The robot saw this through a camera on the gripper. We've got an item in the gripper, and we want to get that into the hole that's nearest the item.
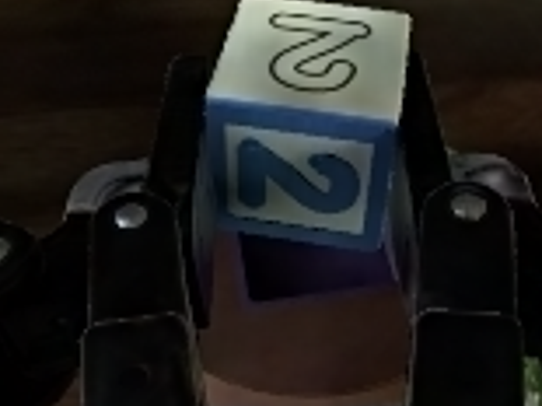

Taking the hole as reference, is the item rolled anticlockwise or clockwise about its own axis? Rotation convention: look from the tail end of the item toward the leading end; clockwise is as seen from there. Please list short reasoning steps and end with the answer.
Across its leading end, its midline runs from [228, 169] to [387, 191]
Matched to the hole, that would run from [226, 188] to [385, 172]
So it's rolled about 19° clockwise
Answer: clockwise
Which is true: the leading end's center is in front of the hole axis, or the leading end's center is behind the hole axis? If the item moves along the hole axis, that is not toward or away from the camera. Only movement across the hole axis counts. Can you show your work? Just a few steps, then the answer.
Leading end at [307, 180], hole at [315, 230]
Gap along the axis ≈ 20.0 mm
Pushed straight in, it lands at [310, 251]
Its miss has a component of 20.2 px toward the viewer
Scale that way ≈ 3.61 px/mm
Offset = 20.2 / 3.61 = 5.6 mm
Answer: in front
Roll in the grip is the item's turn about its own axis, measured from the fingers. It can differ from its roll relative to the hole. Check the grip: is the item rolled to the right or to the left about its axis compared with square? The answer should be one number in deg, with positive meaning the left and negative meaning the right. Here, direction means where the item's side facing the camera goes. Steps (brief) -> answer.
Across its leading end, its midline runs from [228, 169] to [387, 191]
Square in the fingers, that would run from [226, 179] to [387, 181]
So it's rolled about 10° to the left
Answer: 10
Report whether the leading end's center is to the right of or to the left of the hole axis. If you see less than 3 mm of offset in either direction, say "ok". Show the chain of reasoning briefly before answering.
Leading end at [307, 180], hole at [315, 230]
Gap along the axis ≈ 20.0 mm
Pushed straight in, it lands at [310, 251]
Its miss has a component of 6.1 px to the left
Scale that way ≈ 4.86 px/mm
Offset = 6.1 / 4.86 = 1.3 mm
Answer: ok
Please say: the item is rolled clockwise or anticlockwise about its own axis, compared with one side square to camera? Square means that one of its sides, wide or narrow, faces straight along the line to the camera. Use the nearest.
clockwise
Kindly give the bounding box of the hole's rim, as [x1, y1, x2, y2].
[230, 166, 410, 304]
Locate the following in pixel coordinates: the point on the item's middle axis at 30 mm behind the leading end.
[314, 51]
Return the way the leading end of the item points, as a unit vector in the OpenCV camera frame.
[-0.01, 0.71, 0.70]
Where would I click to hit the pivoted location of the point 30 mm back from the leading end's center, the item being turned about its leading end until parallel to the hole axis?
[301, 49]
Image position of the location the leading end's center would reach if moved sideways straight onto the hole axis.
[313, 159]
